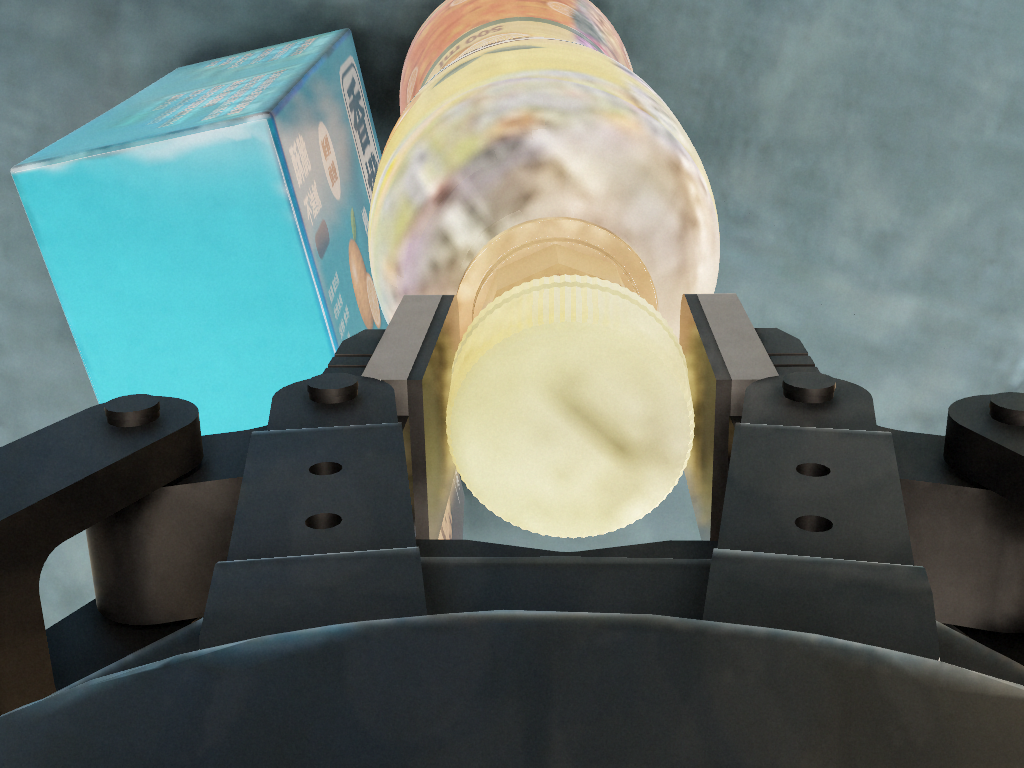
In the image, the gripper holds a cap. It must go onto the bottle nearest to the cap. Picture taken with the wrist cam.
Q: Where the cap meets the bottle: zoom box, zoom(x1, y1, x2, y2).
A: zoom(330, 170, 750, 590)
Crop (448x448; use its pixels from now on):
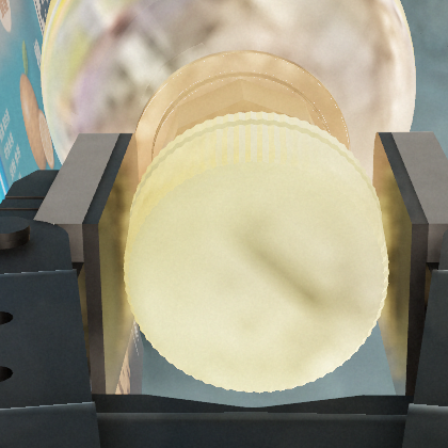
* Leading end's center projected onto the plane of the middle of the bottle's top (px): (247, 168)
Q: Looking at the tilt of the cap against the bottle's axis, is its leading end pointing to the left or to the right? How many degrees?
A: 3.6° right
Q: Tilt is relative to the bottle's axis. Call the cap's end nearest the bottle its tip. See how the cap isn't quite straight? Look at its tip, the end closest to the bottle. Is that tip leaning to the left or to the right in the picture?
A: Right
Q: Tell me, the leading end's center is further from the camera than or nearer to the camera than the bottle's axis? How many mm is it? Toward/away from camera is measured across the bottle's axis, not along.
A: 2.7 mm nearer
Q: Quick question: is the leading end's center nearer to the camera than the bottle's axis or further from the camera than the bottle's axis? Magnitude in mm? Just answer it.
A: 2.7 mm nearer
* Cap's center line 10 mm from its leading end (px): (254, 266)
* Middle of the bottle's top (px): (245, 187)
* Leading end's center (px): (255, 230)
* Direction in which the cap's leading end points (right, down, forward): [0.05, -0.40, 0.91]
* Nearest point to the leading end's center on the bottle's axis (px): (253, 251)
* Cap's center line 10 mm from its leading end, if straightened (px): (259, 264)
